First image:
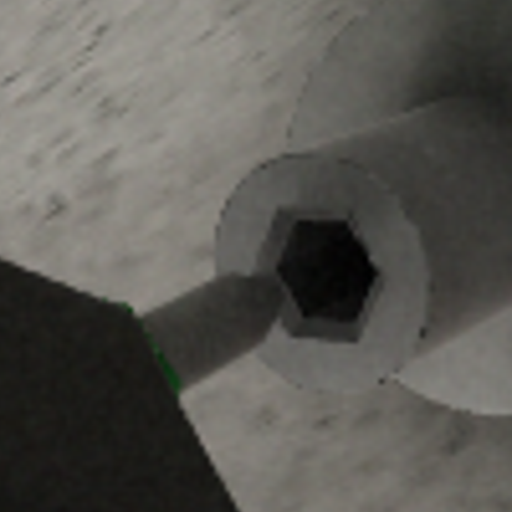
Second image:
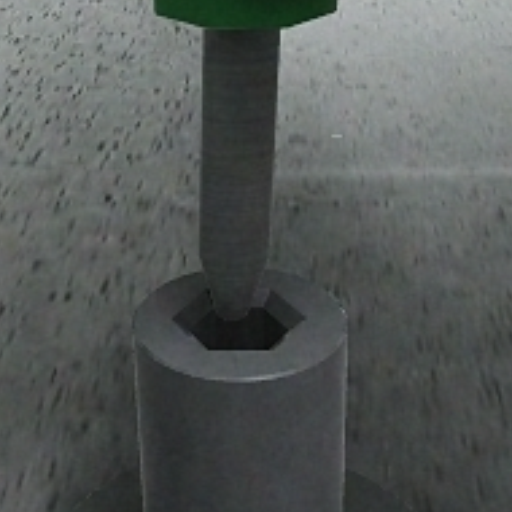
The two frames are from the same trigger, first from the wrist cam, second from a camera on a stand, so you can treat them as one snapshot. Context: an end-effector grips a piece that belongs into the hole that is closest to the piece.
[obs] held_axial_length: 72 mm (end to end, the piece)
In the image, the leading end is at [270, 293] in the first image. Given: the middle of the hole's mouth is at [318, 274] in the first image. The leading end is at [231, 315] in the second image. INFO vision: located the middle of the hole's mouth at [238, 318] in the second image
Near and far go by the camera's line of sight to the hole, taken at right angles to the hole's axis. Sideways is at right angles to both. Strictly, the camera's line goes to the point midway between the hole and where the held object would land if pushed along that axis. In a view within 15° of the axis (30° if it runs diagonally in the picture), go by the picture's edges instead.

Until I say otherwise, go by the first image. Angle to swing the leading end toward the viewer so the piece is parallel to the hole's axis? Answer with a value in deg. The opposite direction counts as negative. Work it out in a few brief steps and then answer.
If it were straight, the piece would be seen about 34° from end-on
It's seen about 30° from end-on
Its back end leans 34 - 30 = 4° toward the viewer, so its leading end points away from the viewer
Final answer: 4

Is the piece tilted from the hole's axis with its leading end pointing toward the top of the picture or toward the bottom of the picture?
up

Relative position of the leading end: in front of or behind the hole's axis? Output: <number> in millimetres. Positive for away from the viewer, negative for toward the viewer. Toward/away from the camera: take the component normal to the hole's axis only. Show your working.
The first image: leading end at [270, 293], hole at [318, 274]
The second image: leading end at [231, 315], hole at [238, 318]
Let g be the gap along the axis, d the offset away from the first image's camera, and s the offset downward in the first image
s ≈ -0.2 mm
In the first image it looks 4.6 mm out along the axis: 0.53 g + 0.85 d = 4.6
In the second image it looks 0.3 mm out along the axis: 0.85 g - 0.53 d - 0.06 s = 0.3
Solving: g = 2.7 mm, d = 3.7 mm
Final answer: 3.7

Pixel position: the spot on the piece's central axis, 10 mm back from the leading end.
[219, 321]

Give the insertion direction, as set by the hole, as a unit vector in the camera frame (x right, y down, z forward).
[0.57, -0.13, 0.81]

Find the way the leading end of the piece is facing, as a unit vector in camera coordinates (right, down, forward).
[0.50, -0.14, 0.85]

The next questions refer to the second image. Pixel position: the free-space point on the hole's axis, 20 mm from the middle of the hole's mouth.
[234, 143]

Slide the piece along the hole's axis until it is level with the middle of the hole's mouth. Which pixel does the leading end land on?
[232, 337]

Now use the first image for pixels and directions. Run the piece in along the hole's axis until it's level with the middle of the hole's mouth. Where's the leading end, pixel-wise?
[285, 286]

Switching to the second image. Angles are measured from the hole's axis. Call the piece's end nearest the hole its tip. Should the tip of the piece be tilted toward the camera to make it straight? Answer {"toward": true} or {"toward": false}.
{"toward": false}
